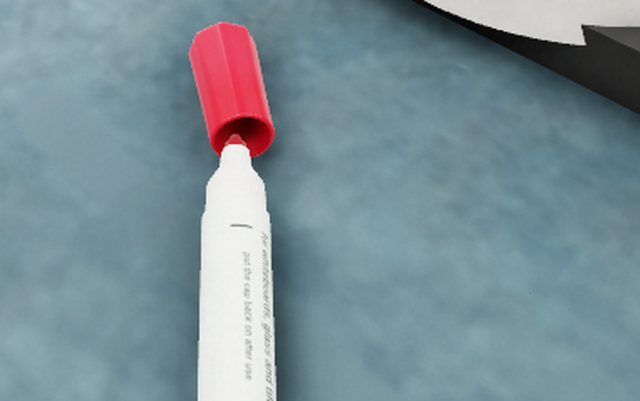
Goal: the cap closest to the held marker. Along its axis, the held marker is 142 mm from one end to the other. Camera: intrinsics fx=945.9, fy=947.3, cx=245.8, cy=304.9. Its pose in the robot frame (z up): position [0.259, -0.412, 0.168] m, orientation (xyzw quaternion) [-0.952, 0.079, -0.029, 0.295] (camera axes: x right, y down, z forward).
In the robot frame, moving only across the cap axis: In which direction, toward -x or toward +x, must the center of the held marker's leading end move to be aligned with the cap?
+x
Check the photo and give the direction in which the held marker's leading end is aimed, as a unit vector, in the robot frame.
[0.16, 0.99, -0.05]
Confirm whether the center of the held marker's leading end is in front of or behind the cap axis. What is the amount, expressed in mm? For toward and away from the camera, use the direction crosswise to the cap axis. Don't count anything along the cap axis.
In front, 2.7 mm
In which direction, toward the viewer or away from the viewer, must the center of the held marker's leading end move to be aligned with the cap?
Away
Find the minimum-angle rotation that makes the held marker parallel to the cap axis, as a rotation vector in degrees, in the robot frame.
[3, 0, 9]
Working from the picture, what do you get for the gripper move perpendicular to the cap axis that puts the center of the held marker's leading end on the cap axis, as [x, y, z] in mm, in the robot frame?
[1.9, 0.0, -2.4]
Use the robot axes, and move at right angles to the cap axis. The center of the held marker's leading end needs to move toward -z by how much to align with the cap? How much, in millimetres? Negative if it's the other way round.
2.4
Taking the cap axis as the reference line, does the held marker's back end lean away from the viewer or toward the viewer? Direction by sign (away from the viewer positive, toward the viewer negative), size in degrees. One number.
-4
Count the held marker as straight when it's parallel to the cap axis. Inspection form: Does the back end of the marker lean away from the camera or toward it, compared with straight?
The back end leans 4° toward the camera.
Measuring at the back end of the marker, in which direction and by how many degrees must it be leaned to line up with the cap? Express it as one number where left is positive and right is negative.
-8°
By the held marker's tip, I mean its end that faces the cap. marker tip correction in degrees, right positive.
-8
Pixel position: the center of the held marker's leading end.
[235, 136]
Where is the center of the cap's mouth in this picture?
[242, 138]
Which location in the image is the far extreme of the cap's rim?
[246, 157]
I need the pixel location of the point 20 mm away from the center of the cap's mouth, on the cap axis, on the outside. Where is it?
[257, 203]
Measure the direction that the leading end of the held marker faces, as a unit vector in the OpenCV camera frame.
[-0.01, -0.80, 0.61]
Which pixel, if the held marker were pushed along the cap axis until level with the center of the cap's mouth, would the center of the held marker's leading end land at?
[234, 132]
